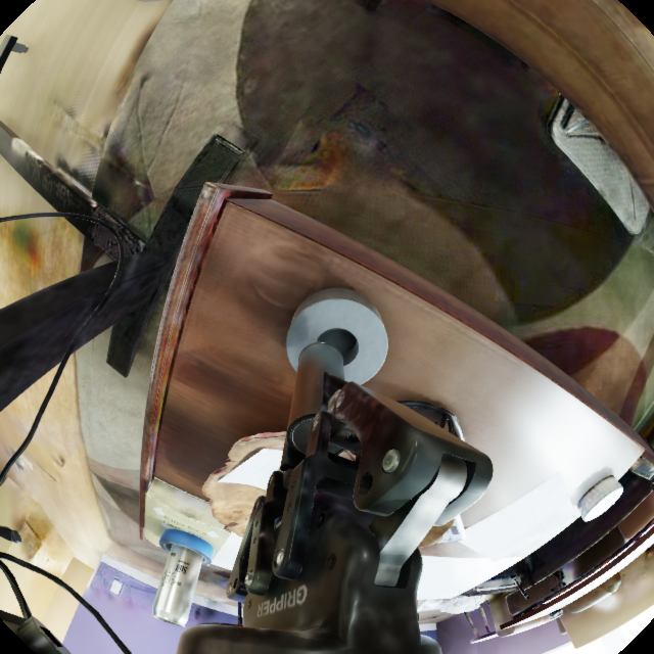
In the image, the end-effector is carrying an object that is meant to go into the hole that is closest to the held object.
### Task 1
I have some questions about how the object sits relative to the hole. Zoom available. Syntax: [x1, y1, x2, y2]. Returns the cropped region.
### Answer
[270, 290, 380, 400]
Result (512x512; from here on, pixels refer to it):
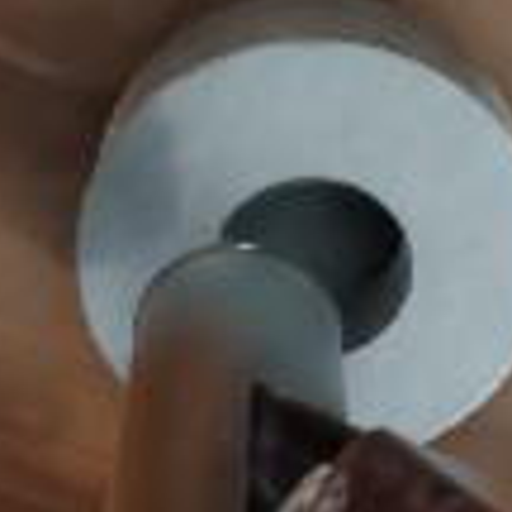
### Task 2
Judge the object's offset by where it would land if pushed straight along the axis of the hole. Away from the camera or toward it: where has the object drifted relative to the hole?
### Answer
Away from it
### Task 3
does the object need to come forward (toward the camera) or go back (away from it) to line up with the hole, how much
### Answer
forward, 3 mm
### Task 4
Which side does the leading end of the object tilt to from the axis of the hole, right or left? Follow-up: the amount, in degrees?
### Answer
Left, 2°
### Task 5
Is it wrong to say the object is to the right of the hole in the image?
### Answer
Yes
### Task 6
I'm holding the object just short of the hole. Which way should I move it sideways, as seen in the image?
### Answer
Right.
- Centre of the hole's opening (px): [311, 271]
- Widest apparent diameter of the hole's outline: 202 px
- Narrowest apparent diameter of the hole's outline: 181 px
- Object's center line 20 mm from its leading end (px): [235, 404]
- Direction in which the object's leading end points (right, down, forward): [0.00, -0.38, 0.93]
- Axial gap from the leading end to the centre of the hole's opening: 17 mm
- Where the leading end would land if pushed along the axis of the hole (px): [242, 286]
